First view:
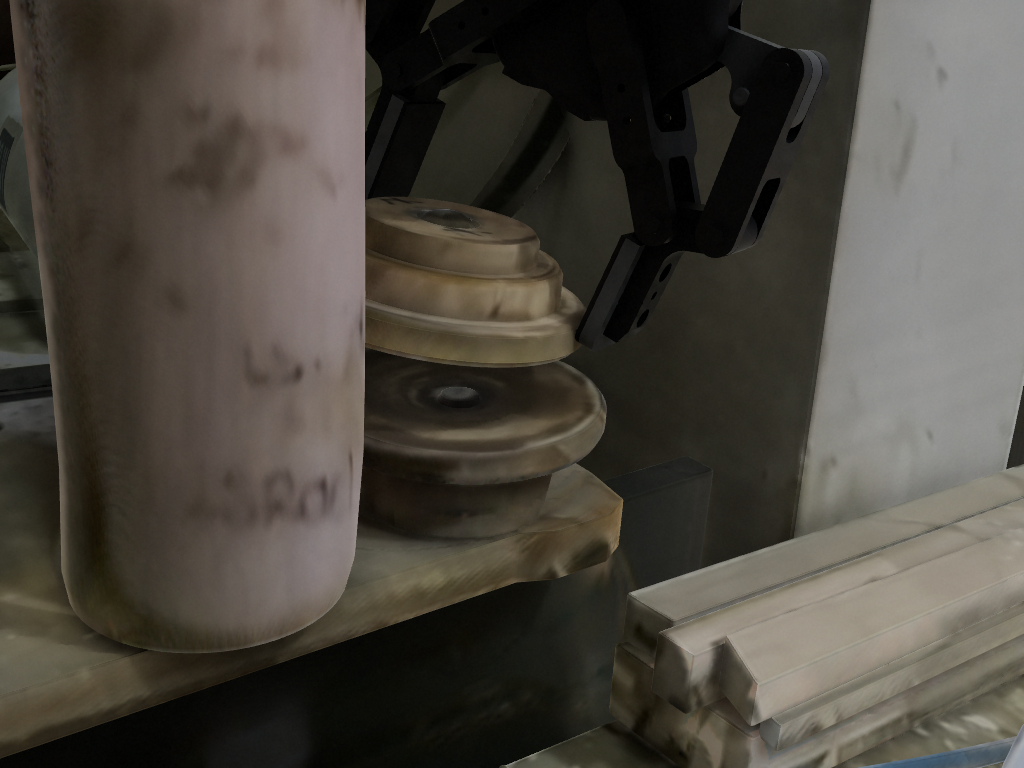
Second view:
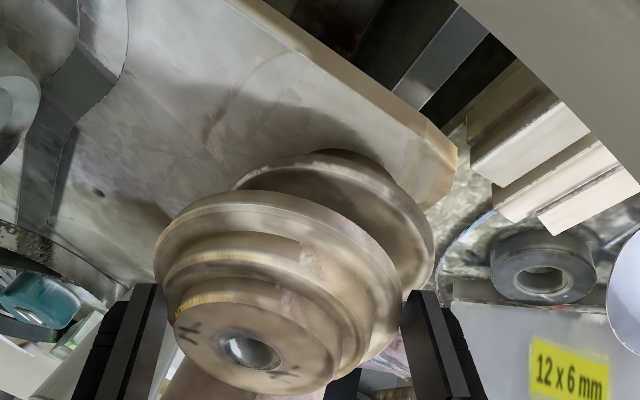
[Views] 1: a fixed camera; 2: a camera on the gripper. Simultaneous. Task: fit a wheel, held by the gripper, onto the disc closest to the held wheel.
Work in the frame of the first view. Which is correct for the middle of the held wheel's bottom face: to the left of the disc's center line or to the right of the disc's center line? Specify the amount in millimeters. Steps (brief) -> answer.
Leading end at [434, 316], disc at [459, 390]
Gap along the axis ≈ 22.3 mm
Pushed straight on, it lands at [431, 381]
Its miss has a component of 28.4 px left
Scale that way ≈ 3.09 px/mm
Offset = 28.4 / 3.09 = 9.2 mm
Answer: left, 9.2 mm
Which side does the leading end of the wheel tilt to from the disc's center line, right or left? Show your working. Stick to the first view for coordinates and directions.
Leading end at [434, 316]
30 mm back along its center line: [449, 225]
If it were straight, that would be at [438, 225]
The difference has a component of 10.8 px right
At about 3.22 px/mm, that's 10.8 / 3.22 = 3.4 mm
Its back end leans asin(3.4 / 30) = 7° that way, so its leading end points left
Answer: left
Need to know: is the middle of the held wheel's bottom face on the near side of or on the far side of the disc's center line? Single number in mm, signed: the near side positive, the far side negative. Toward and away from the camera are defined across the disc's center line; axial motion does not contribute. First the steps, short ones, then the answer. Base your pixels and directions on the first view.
The first view: leading end at [434, 316], disc at [459, 390]
The second view: leading end at [280, 283], disc at [322, 251]
Let g be the gap along the axis, d the offset away from the first view's camera, and s the offset to the right in the first view
s ≈ -9.2 mm
In the first view it looks 23.3 mm out along the axis: 0.93 g + 0.38 d = 23.3
In the second view it looks 17.9 mm out along the axis: 0.8 g - 0.48 d - 0.37 s = 17.9
Solving: g = 22.2 mm, d = 6.9 mm
Answer: -6.9
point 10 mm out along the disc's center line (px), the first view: [461, 361]
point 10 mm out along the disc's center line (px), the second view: [315, 269]
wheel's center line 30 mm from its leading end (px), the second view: [256, 351]
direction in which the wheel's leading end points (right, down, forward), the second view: [0.19, -0.61, 0.77]
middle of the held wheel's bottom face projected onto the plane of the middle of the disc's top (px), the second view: [297, 242]
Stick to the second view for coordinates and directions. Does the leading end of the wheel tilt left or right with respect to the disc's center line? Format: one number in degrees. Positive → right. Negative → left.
-3
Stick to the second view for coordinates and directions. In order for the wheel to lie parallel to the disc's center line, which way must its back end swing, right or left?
left
